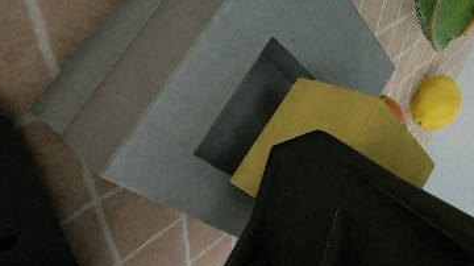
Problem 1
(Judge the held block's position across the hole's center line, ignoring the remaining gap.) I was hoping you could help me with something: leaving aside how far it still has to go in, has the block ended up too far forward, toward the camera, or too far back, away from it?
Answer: back
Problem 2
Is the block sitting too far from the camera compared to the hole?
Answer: Yes
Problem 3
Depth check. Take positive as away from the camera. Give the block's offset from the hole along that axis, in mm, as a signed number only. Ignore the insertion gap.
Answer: +7.4
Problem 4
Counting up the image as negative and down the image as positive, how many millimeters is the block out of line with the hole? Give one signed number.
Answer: +4.8 mm
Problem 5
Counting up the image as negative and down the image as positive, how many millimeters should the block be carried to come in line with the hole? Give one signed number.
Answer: -4.8 mm
